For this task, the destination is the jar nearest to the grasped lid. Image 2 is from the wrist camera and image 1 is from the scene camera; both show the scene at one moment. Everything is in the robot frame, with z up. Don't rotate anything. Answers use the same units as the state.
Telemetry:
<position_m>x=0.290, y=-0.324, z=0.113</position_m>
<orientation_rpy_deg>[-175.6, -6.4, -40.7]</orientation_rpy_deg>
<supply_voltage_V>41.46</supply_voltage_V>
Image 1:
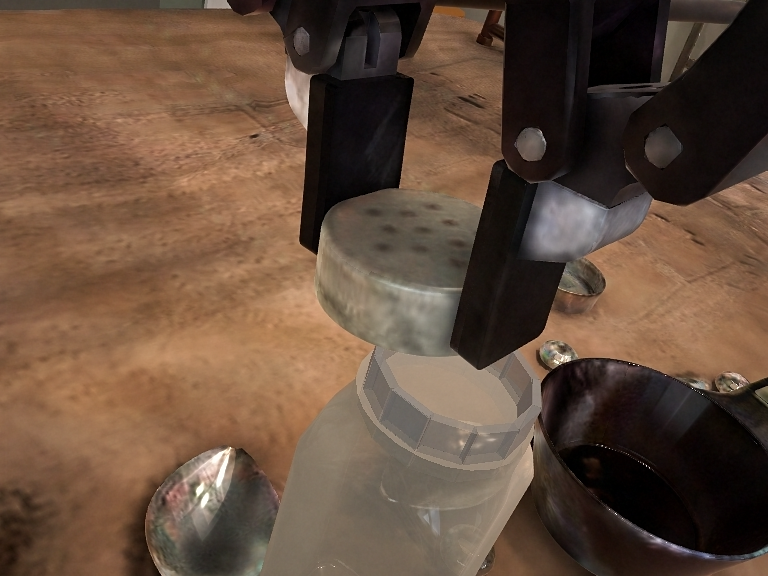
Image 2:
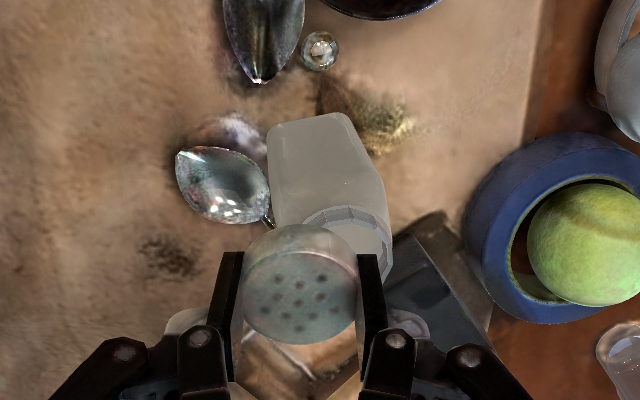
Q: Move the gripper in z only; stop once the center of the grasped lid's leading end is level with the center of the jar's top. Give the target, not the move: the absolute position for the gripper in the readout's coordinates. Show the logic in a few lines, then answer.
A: Now at x=0.290, y=-0.324, z=0.113
Move by x=0.000, y=0.000, z=-0.005
x: 0.290 + 0.000 = 0.290
y: -0.324 + 0.000 = -0.324
z: 0.113 - 0.005 = 0.108
=> x=0.290, y=-0.324, z=0.108
